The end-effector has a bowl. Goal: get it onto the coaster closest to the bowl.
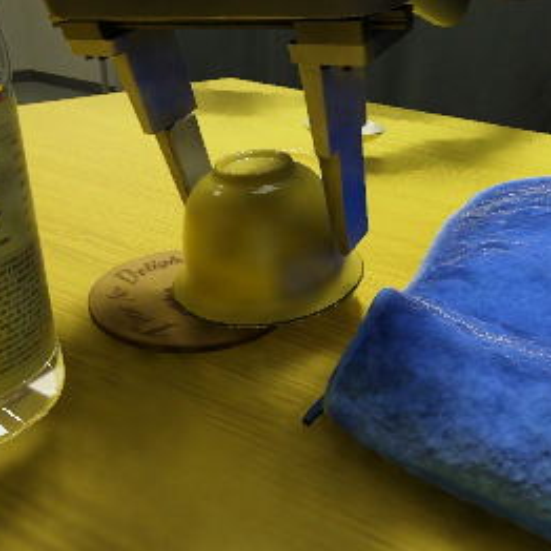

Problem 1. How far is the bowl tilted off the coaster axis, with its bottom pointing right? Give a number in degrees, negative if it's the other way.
9
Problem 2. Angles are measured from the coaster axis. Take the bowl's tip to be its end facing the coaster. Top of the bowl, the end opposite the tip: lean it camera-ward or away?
Away
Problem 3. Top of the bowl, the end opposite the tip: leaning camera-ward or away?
Camera-ward
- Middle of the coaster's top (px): (195, 289)
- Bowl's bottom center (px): (269, 274)
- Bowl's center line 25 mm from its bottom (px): (262, 226)
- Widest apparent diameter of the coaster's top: 207 px
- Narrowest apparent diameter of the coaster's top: 97 px
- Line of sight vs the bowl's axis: 61 degrees
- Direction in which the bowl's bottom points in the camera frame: [0.06, 0.86, 0.51]
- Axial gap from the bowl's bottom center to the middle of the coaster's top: 9.8 mm
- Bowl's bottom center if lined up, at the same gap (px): (194, 271)
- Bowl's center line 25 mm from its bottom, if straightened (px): (271, 225)
